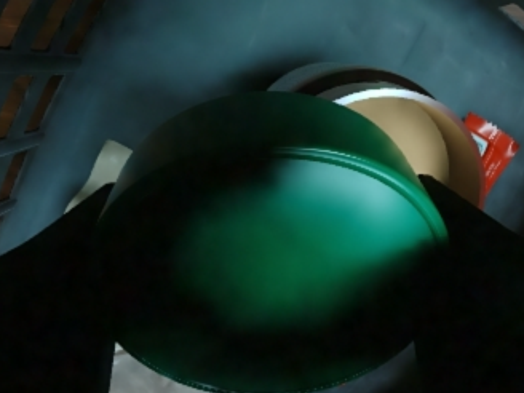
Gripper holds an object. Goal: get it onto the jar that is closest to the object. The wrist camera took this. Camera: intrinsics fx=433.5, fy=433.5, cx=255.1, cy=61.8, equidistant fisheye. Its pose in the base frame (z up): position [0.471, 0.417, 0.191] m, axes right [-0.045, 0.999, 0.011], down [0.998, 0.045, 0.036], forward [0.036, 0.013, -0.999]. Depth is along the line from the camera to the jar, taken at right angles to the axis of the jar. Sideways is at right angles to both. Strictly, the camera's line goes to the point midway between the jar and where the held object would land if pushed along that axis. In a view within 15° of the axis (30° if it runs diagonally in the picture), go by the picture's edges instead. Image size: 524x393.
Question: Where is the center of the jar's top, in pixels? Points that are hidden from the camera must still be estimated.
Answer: (379, 209)
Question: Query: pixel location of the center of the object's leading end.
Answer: (266, 238)
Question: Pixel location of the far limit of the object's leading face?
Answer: (318, 326)
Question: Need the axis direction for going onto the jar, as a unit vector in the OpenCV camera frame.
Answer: [-0.01, -0.04, 1.00]
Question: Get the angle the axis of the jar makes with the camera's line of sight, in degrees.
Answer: 28
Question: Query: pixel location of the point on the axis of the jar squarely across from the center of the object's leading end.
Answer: (392, 226)
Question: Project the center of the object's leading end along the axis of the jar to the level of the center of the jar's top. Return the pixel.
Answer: (265, 220)
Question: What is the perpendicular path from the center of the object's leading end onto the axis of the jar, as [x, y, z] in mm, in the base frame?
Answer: [-2.7, 27.6, 0.0]
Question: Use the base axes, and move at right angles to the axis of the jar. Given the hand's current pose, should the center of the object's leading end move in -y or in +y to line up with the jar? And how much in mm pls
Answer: 28 mm +y
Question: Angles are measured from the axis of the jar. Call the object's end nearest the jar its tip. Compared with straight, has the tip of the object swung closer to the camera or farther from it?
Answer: closer
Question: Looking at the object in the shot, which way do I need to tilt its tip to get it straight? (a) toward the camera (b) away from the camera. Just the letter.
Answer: b
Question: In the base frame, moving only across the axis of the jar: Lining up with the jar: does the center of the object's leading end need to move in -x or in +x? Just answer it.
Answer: -x
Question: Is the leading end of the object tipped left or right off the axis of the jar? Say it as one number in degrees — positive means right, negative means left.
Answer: 5
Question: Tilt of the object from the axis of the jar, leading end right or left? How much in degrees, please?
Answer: 5 deg right
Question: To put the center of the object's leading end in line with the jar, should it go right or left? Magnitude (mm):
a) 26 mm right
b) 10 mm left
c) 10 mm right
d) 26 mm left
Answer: a
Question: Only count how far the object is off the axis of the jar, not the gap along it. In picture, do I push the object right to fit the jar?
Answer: Yes
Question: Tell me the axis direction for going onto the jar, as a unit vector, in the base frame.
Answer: [0.00, 0.00, -1.00]
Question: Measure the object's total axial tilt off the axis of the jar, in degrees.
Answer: 14
